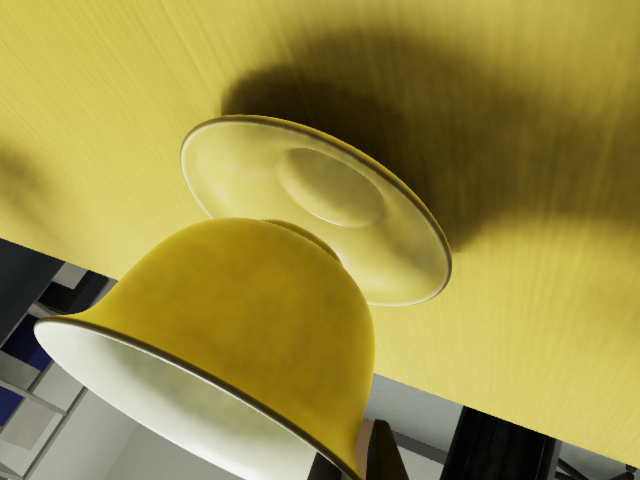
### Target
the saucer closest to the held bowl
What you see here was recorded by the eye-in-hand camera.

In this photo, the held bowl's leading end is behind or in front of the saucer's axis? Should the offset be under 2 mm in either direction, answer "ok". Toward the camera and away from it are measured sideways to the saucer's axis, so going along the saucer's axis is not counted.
In front
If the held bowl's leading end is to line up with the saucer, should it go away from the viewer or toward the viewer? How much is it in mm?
7.5 mm away
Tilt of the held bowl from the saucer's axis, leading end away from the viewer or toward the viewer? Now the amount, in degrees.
6 degrees away
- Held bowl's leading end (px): x=294, y=255
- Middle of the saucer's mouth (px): x=307, y=228
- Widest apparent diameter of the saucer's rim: 285 px
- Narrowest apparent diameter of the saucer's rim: 130 px
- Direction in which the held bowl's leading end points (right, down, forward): [0.39, -0.75, 0.53]
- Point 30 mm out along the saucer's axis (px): x=265, y=306
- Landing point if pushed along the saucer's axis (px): x=313, y=219
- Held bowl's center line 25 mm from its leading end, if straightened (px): x=255, y=326
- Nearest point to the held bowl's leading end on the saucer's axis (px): x=289, y=263
